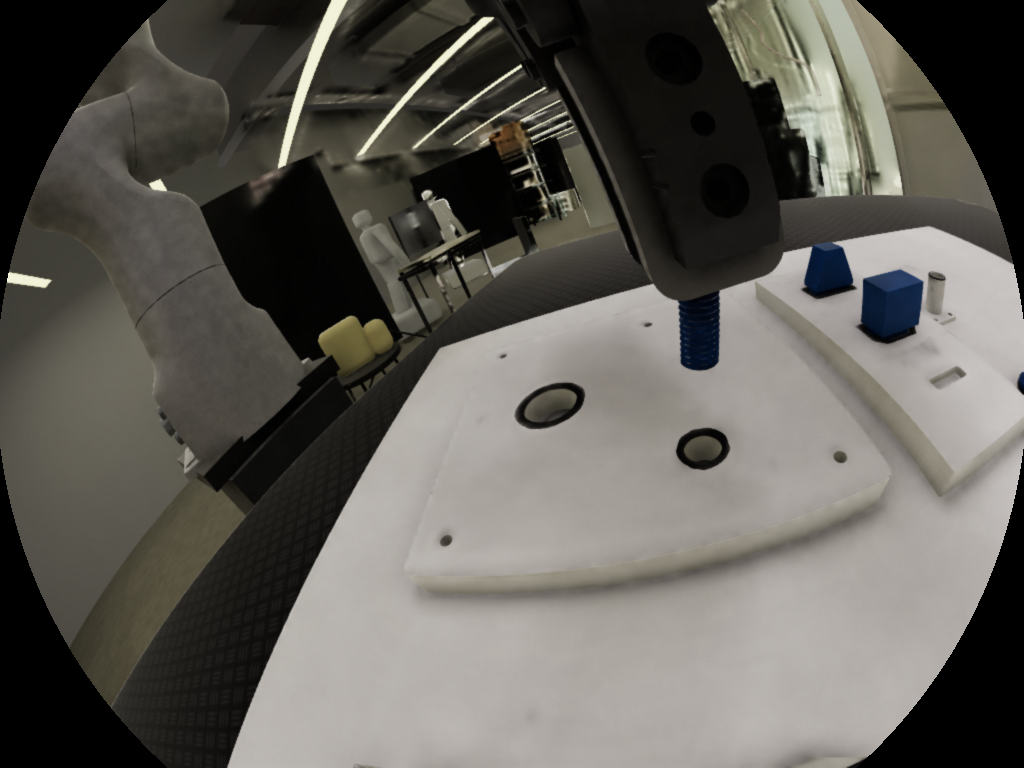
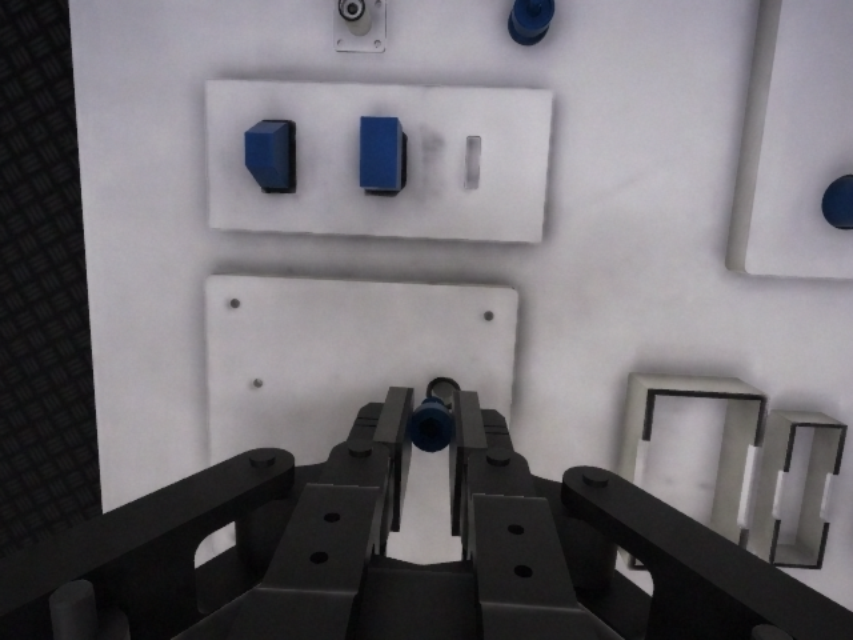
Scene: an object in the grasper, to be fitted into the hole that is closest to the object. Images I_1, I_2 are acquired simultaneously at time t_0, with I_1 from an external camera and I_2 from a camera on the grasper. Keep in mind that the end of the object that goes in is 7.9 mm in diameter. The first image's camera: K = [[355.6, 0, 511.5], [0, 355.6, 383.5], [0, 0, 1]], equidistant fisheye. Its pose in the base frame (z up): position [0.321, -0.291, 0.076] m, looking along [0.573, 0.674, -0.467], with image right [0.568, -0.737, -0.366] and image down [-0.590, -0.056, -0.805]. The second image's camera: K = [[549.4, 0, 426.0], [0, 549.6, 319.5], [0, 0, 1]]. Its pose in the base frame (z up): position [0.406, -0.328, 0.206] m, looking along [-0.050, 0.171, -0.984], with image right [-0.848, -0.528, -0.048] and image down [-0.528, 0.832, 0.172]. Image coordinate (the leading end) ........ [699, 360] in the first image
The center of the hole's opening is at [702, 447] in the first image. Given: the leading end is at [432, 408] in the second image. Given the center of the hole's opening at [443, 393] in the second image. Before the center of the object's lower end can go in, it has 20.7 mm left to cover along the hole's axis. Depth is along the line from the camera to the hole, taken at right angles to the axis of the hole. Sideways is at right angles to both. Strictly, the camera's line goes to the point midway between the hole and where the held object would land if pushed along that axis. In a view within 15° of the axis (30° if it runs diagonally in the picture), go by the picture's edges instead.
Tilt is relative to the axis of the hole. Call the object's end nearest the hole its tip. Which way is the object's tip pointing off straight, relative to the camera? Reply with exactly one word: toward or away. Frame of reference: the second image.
away
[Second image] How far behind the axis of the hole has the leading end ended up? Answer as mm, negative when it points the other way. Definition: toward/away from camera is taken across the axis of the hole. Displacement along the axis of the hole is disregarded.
-1.5
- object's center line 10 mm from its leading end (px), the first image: [699, 313]
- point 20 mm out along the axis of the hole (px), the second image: [442, 412]
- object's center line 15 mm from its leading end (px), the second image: [432, 419]
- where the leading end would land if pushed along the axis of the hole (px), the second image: [434, 389]
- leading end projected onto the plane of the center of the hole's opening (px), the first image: [705, 436]
